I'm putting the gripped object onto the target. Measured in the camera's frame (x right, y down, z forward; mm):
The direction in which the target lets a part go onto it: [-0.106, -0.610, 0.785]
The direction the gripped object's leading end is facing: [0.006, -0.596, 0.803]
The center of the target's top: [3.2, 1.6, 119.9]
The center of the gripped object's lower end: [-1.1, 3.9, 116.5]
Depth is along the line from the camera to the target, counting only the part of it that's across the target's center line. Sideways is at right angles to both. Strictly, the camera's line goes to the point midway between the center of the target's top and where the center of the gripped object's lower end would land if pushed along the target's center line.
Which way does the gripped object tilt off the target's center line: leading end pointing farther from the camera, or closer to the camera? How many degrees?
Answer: 2 deg farther

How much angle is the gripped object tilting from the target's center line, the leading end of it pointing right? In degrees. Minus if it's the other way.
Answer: +6

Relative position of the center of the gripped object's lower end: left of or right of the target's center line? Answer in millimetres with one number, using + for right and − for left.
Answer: -4.6

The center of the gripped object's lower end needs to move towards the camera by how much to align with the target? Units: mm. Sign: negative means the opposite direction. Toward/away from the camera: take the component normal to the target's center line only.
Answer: -1.0
